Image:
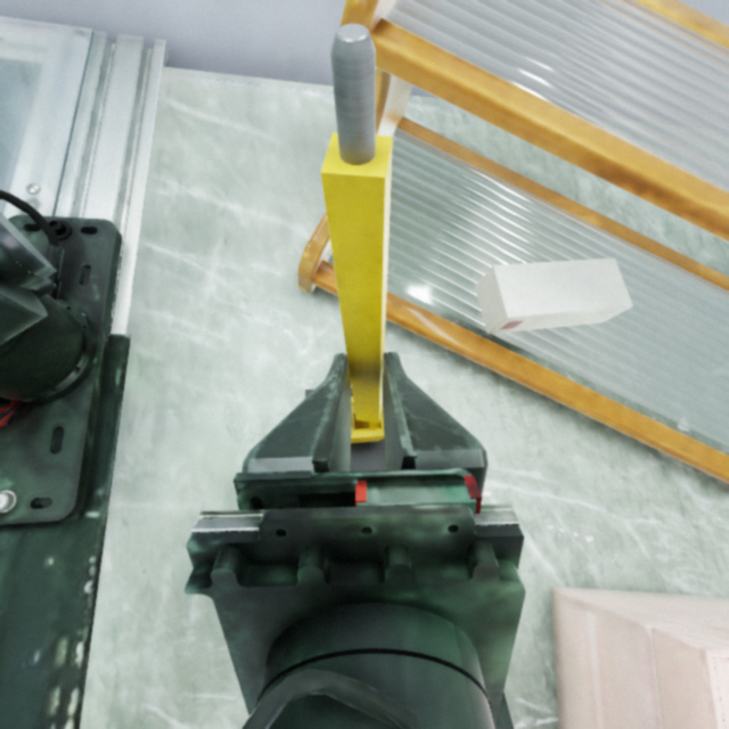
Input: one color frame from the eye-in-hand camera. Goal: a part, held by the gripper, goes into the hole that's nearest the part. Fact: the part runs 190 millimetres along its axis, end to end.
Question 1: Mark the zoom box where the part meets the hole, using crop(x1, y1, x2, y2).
crop(310, 350, 430, 470)
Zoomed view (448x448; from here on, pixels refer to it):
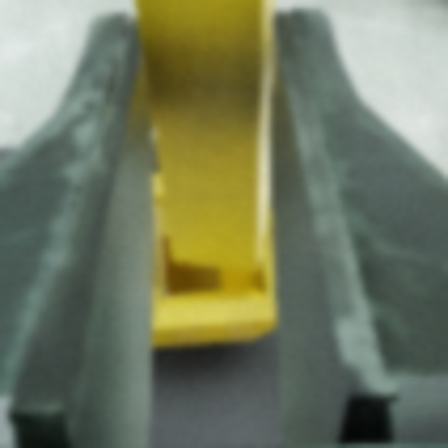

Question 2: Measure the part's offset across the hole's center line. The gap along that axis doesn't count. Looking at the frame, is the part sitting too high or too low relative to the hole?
Too high

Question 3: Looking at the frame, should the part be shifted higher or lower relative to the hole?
Lower

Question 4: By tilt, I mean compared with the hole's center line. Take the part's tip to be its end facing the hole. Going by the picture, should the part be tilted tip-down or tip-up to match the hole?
tip-up

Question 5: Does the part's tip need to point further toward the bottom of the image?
No

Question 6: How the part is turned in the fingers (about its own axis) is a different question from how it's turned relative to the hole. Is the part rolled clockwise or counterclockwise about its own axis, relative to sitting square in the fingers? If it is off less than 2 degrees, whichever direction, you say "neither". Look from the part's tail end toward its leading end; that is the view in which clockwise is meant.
clockwise

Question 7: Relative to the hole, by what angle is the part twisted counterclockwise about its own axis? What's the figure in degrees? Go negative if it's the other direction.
-15

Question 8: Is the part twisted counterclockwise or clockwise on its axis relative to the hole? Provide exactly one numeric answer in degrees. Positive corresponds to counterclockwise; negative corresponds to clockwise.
-15

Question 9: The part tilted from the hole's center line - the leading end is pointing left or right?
right

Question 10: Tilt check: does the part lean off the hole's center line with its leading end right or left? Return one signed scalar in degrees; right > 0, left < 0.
+11

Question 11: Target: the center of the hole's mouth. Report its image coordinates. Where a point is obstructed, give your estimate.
[208, 246]

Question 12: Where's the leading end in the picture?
[221, 232]

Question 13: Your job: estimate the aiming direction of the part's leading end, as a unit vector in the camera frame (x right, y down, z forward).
[0.03, 0.45, 0.89]

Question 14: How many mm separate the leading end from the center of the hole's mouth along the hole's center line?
Unclear when looking along the axis: about 0 to 19 mm. A side view would help.

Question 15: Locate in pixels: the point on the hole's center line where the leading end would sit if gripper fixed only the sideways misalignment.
[212, 242]

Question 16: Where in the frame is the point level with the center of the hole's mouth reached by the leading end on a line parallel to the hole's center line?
[217, 236]

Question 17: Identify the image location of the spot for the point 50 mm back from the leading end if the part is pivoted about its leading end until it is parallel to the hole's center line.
[290, 164]
